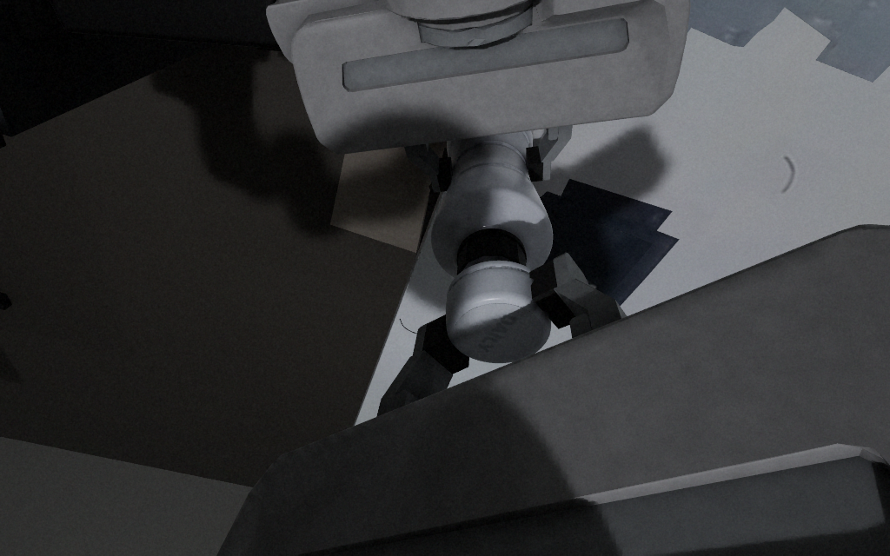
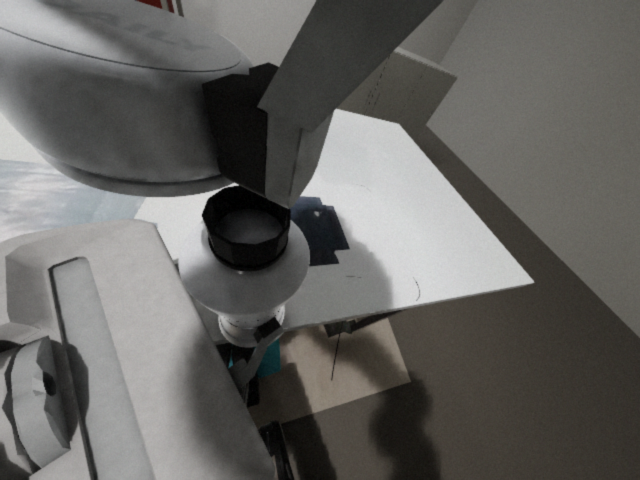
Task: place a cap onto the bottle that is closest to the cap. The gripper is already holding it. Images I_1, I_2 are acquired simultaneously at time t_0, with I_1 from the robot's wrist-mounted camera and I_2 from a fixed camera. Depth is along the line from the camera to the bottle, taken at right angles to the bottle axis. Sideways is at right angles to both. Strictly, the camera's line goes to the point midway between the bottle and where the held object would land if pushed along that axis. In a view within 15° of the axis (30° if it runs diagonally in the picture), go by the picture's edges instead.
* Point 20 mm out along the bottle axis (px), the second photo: [248, 171]
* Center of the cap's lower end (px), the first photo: [497, 298]

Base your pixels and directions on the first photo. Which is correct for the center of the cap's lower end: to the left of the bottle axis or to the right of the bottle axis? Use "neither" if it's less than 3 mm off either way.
neither

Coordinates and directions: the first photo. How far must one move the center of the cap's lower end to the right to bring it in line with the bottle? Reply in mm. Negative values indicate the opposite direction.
-2.2
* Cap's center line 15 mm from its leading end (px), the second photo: [143, 56]

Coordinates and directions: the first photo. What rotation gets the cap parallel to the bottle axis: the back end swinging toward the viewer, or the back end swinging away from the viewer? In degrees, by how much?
0 degrees
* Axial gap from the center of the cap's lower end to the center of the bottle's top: 30.9 mm

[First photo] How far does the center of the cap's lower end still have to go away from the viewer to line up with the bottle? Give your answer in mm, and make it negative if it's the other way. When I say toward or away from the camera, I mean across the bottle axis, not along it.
17.8

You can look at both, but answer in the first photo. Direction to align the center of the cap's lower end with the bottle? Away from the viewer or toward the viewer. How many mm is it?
Away, 17.8 mm
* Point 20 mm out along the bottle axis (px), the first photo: [492, 310]

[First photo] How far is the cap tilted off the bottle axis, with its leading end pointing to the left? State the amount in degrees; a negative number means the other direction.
0
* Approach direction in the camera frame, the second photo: [-0.27, 0.56, 0.78]
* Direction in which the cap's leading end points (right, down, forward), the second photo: [-0.28, 0.57, 0.78]
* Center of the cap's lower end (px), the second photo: [171, 139]
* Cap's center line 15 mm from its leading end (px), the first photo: [498, 326]
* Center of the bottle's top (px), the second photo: [250, 212]
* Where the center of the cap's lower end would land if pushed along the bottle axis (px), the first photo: [495, 251]
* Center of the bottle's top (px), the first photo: [491, 281]
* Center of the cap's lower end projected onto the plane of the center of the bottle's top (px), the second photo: [200, 221]
